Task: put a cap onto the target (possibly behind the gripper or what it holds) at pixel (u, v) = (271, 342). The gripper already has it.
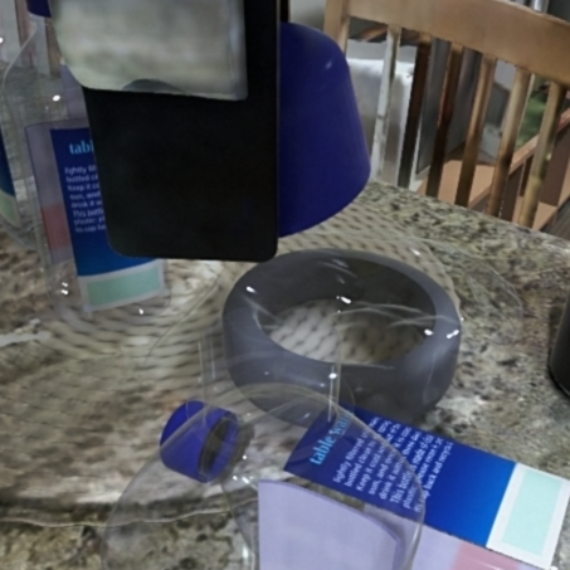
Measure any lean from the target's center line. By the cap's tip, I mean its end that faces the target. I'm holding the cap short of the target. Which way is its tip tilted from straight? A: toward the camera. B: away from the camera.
B
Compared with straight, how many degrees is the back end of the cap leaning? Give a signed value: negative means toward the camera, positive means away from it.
-6°
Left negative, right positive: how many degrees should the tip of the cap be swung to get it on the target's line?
-15°
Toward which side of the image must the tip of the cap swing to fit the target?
Left
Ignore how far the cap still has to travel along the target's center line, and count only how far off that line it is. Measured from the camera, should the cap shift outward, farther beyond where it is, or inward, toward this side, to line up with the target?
Outward
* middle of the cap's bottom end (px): x=271, y=184
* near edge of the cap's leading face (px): x=275, y=241
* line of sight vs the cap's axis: 61°
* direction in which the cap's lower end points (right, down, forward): [0.14, 0.71, 0.69]
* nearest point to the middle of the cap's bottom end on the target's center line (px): x=271, y=180
